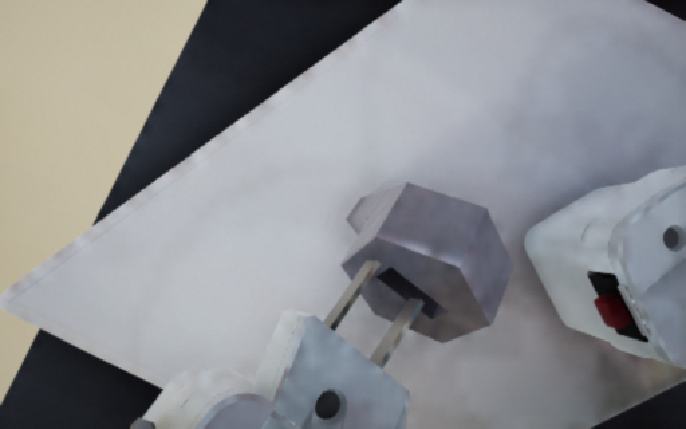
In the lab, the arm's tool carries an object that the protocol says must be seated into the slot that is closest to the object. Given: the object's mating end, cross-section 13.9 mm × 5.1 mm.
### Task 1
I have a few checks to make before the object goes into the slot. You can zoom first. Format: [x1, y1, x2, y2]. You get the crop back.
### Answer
[240, 149, 520, 429]
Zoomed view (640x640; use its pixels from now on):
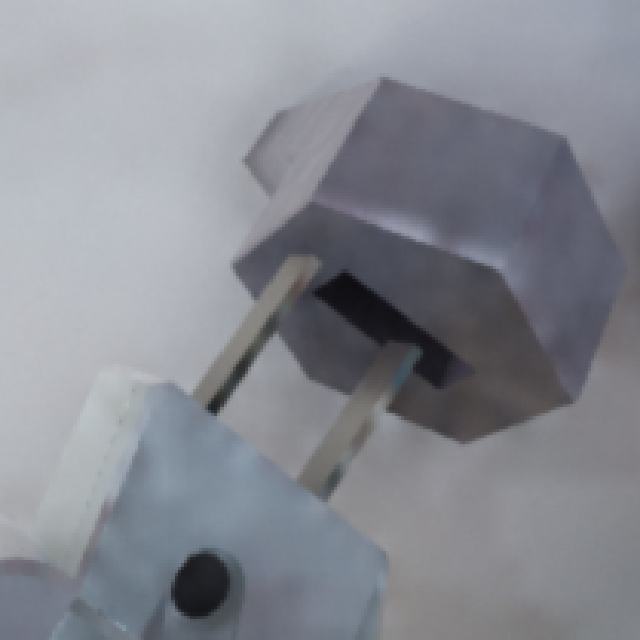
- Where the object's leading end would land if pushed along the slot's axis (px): (362, 290)
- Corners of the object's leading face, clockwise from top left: (288, 254), (312, 254), (425, 351), (396, 347)
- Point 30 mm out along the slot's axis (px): (244, 628)
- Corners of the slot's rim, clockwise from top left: (311, 292), (345, 269), (478, 372), (438, 390)

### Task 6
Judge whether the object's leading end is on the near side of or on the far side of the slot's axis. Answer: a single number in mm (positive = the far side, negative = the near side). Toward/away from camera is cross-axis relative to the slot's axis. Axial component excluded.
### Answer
-3.8

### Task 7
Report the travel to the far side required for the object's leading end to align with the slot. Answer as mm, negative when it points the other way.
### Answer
3.8
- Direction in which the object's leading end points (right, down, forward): [0.57, -0.76, 0.30]

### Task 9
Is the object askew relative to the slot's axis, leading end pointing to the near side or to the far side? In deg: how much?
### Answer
Near side, 17°
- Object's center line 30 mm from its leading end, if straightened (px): (194, 604)
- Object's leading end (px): (356, 302)
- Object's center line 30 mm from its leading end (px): (157, 597)

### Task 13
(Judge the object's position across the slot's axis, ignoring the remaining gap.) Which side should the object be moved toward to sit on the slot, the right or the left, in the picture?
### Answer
right

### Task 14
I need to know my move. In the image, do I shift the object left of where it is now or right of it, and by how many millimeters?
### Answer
Right of it, 4.1 mm

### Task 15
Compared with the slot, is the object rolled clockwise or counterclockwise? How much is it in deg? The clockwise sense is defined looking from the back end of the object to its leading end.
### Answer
Clockwise, 10°

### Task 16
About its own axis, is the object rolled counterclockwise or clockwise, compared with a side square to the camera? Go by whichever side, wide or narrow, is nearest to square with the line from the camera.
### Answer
Clockwise
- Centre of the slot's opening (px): (393, 331)
